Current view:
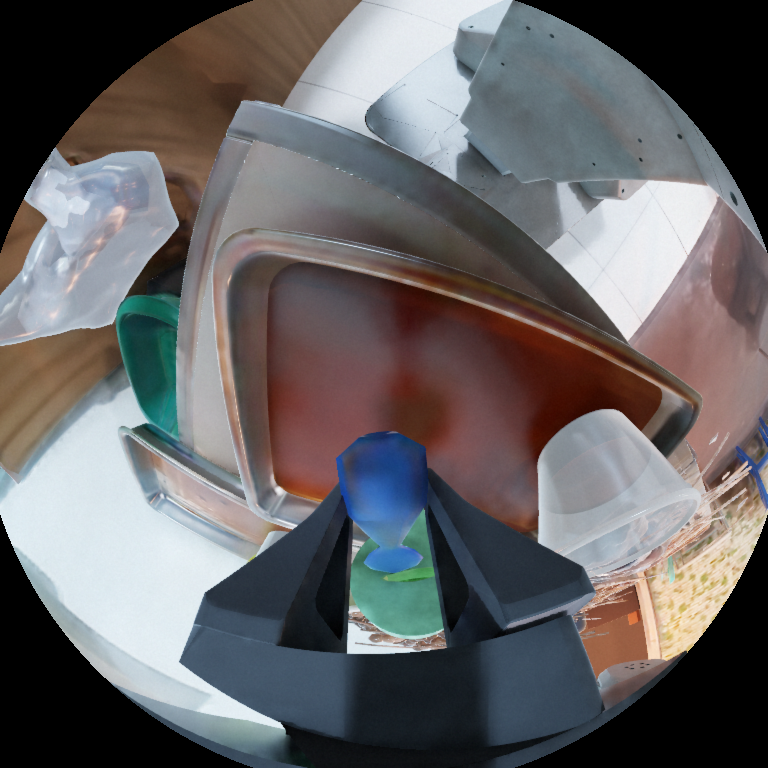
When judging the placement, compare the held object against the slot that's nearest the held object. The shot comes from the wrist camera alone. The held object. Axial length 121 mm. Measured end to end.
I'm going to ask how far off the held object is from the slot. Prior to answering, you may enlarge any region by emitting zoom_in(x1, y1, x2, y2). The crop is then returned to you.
zoom_in(290, 450, 450, 610)
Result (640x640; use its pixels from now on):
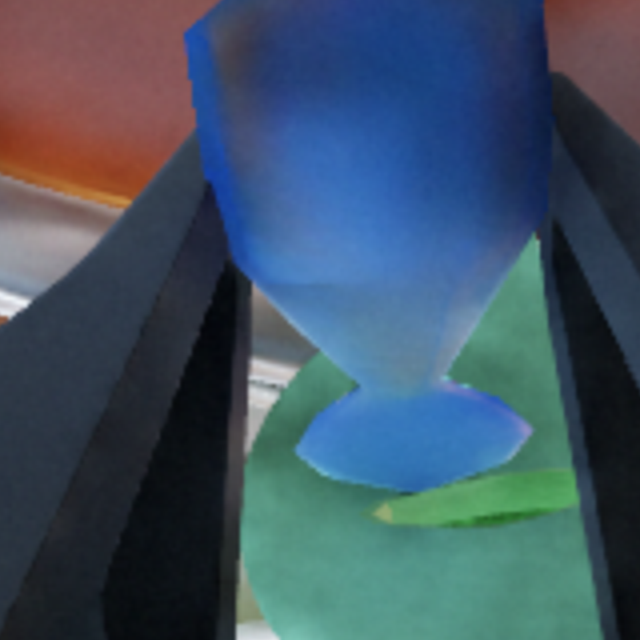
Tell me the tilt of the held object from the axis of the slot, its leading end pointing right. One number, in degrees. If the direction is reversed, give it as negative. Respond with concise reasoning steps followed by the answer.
Leading end at (419, 482)
50 mm back along its center line: (405, 365)
If it were straight, that would be at (402, 364)
The difference has a component of 2.6 px right
At about 8.47 px/mm, that's 2.6 / 8.47 = 0.3 mm
Its back end leans asin(0.3 / 50) = 0° that way
Answer: 0
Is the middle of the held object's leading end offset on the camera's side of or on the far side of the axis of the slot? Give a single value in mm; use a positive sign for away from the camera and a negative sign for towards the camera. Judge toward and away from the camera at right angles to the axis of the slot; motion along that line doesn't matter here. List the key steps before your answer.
Leading end at (419, 482), slot at (496, 500)
Gap along the axis ≈ 1.4 mm
Pushed straight in, it lands at (419, 484)
Its miss has a component of 19.3 px away from the camera
Scale that way ≈ 5.74 px/mm
Offset = 19.3 / 5.74 = 3.4 mm
Answer: 3.4
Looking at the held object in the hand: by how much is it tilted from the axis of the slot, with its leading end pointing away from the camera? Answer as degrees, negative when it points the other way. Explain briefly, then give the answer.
If it were straight, the held object would be seen about 17° from end-on
It's seen about 17° from end-on
Its back end leans 17 - 17 = 0°
Answer: 0
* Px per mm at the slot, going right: 6.5
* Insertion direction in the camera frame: [0.07, 0.82, 0.57]
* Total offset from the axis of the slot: 12.2 mm
